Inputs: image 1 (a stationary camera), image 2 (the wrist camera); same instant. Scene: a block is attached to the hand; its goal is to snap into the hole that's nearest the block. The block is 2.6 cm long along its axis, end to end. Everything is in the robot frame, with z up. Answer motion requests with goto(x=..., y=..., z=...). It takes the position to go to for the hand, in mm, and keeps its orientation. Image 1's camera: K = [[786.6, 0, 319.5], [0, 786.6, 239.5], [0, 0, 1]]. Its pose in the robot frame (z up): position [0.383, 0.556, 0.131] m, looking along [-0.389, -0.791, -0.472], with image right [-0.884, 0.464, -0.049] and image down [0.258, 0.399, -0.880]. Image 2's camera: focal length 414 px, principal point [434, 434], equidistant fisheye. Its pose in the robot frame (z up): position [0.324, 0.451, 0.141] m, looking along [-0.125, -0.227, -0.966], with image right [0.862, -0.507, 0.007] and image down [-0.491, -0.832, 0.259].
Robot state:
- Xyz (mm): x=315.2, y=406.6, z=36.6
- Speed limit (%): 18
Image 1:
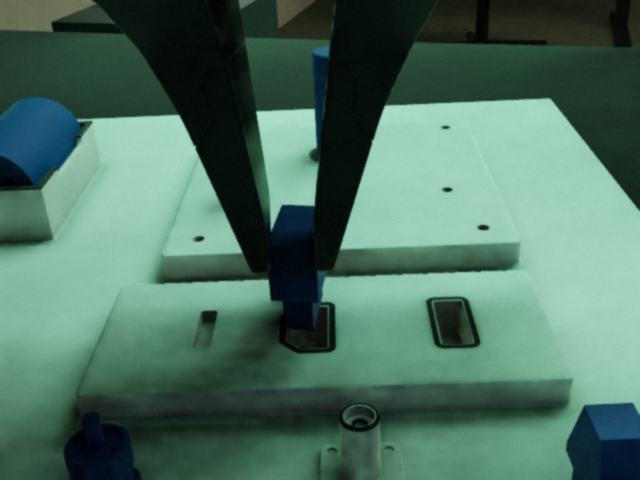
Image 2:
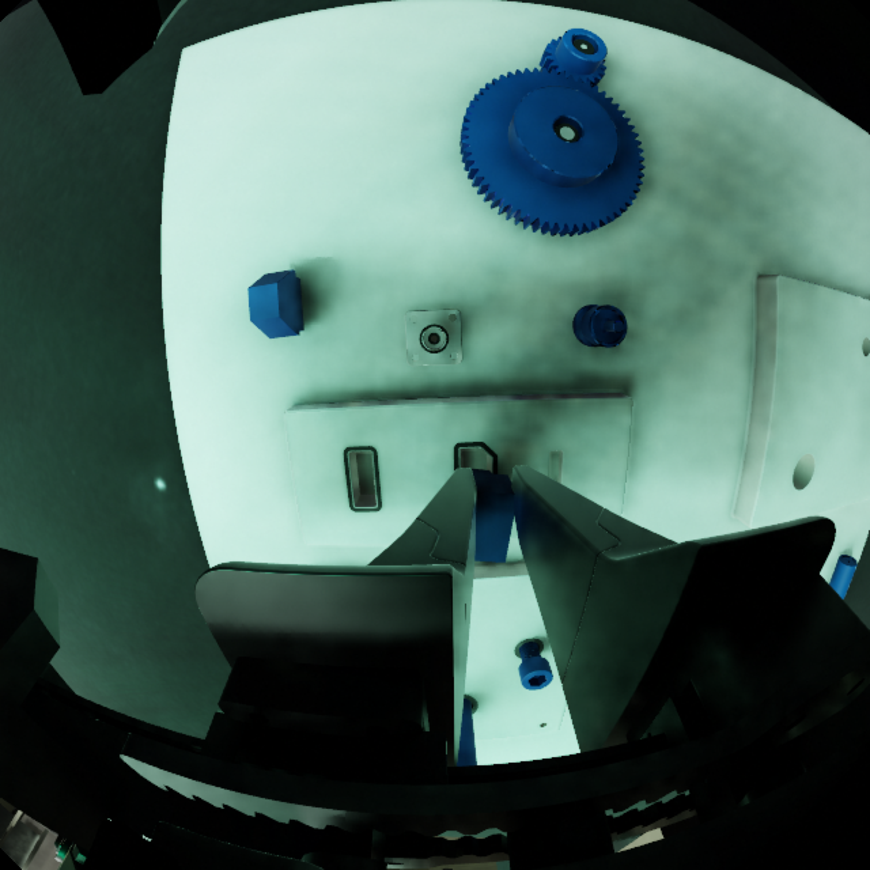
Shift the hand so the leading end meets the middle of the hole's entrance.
goto(x=317.0, y=412.5, z=35.8)

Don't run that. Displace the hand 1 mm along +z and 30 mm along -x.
goto(x=285.2, y=406.6, z=37.6)

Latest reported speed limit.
18%
